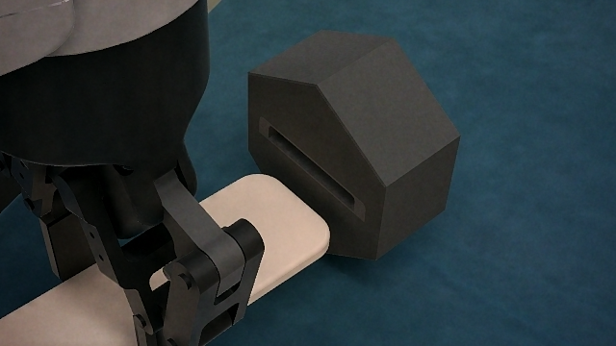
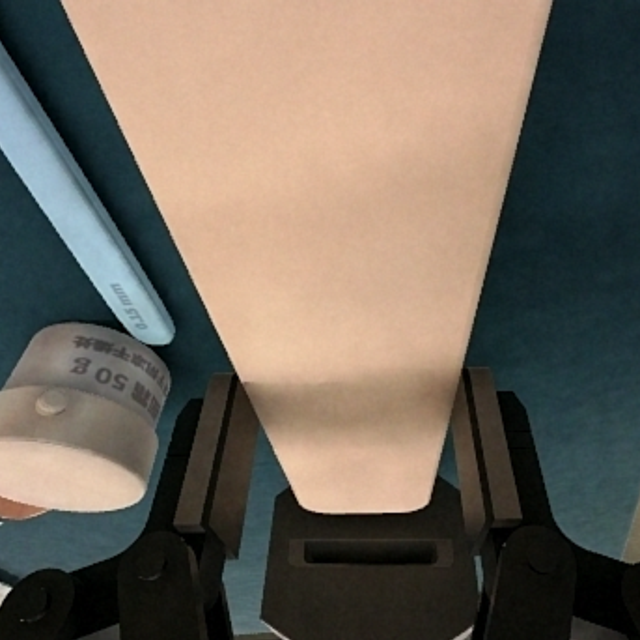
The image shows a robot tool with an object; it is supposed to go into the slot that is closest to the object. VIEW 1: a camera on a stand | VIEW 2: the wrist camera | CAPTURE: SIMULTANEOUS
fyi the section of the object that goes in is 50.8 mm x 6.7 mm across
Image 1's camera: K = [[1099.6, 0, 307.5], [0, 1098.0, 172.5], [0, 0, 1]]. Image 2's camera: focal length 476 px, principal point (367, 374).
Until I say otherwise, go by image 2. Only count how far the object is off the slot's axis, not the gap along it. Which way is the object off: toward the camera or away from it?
Away from the camera, 16.6 mm.

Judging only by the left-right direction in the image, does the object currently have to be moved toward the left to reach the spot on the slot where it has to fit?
No

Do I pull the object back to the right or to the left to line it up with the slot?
right

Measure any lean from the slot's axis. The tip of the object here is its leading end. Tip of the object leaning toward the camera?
No

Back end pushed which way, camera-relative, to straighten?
Away from the camera.

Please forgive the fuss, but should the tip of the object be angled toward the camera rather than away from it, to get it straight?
Yes
